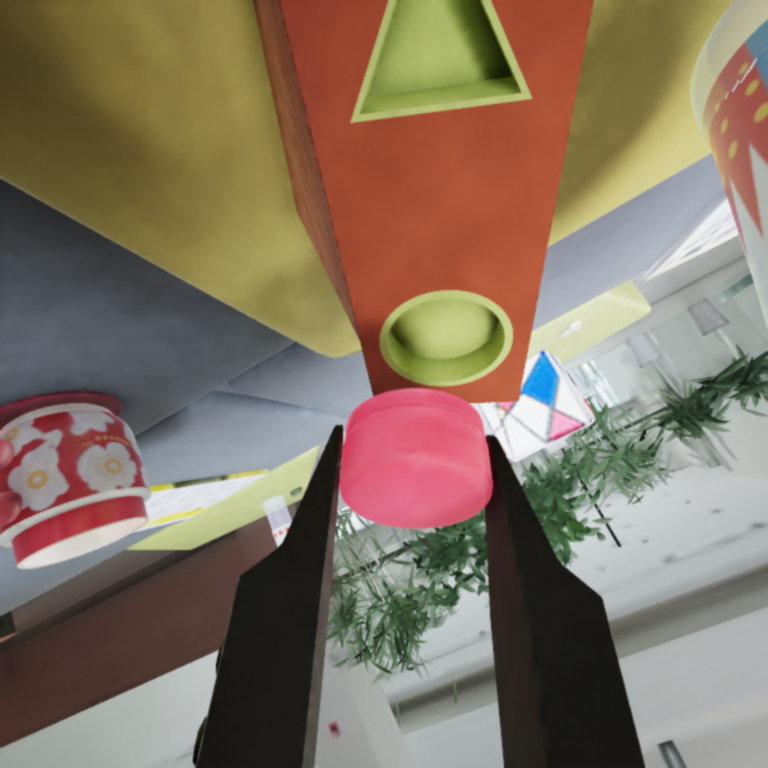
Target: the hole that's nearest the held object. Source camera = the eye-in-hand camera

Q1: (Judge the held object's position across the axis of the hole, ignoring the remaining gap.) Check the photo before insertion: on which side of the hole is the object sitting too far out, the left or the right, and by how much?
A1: The left, 8.8 mm
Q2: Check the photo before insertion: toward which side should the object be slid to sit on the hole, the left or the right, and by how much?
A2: The right, 8.8 mm
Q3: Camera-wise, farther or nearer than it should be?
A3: Nearer
